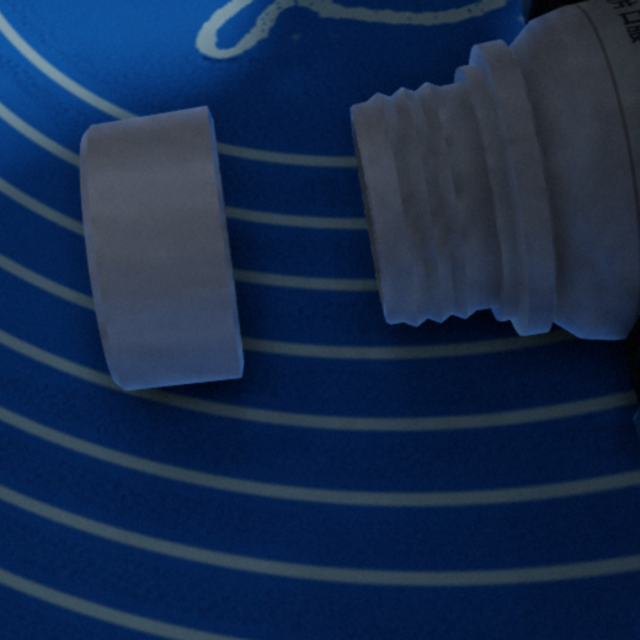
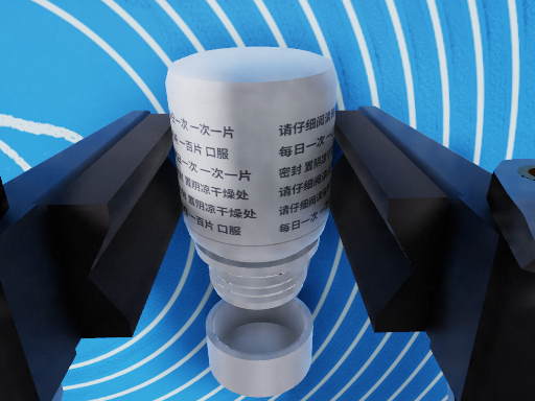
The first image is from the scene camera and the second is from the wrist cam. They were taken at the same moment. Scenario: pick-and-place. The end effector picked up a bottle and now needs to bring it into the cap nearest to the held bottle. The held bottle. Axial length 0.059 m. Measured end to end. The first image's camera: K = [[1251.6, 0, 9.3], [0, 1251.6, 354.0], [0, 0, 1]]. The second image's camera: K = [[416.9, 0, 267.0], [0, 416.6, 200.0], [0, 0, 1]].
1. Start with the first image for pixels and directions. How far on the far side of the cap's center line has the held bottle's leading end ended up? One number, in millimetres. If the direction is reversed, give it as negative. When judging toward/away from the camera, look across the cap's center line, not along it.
-1.7
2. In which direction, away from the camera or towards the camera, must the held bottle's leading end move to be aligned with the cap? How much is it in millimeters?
Away, 1.7 mm
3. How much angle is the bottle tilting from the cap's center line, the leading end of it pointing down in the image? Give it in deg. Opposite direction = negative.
3
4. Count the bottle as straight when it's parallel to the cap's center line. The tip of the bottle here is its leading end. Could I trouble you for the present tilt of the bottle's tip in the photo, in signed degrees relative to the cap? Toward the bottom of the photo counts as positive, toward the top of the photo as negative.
+3°
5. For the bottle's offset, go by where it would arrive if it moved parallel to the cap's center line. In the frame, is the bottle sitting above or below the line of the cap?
Above
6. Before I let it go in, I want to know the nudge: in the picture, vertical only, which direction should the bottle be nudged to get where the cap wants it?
Down
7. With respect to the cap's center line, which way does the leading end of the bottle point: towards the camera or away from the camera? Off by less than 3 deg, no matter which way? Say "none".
Away
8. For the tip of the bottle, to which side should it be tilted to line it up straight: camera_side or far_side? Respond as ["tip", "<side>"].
["tip", "camera_side"]
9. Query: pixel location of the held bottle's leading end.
[368, 215]
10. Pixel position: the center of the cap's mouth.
[228, 242]
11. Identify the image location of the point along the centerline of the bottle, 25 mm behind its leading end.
[606, 171]
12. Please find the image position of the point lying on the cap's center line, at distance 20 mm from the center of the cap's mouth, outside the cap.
[405, 217]
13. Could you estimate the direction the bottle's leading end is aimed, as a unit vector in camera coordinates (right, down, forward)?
[-0.95, 0.16, 0.26]
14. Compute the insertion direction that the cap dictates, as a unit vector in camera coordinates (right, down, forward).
[-0.97, 0.12, 0.19]
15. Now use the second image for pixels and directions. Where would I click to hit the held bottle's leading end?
[258, 278]
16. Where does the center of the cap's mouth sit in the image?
[259, 319]
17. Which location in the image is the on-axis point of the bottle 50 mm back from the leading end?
[252, 99]
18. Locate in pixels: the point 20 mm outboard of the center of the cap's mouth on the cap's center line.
[257, 261]
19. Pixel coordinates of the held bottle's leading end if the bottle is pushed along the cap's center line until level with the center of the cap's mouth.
[259, 323]
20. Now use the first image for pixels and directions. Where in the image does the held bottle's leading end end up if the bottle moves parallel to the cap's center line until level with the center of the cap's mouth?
[227, 235]
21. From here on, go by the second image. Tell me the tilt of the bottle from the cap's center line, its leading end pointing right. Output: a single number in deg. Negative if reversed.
0
